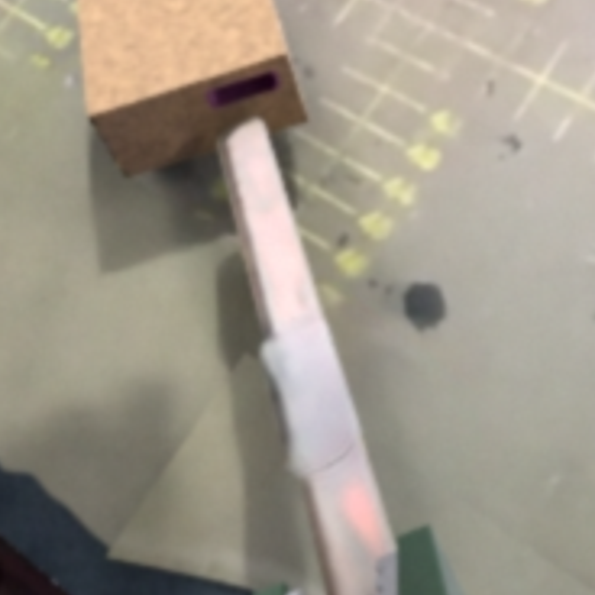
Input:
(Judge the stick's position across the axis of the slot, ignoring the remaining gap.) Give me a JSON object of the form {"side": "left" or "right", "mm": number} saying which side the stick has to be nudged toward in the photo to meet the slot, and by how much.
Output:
{"side": "right", "mm": 3}
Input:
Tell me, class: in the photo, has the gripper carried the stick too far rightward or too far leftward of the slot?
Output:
It has carried it too far leftward.
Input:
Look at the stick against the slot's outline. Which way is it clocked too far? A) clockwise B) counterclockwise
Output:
B
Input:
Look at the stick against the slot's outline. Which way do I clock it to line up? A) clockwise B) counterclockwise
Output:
A
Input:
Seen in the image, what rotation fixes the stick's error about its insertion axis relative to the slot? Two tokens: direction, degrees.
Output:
clockwise 14
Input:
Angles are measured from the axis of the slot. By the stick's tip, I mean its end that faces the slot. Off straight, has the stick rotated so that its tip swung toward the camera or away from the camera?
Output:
Away from the camera
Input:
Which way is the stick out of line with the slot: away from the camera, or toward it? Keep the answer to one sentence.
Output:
It is out of line away from the camera.
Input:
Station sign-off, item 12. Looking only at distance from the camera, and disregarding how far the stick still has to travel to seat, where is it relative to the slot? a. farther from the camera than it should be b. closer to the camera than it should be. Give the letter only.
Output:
a
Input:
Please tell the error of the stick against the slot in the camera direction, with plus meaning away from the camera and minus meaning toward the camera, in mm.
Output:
+5 mm
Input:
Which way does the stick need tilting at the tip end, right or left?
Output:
Right
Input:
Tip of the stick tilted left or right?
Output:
Left
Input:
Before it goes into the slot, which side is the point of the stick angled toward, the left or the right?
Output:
It's angled toward the left.
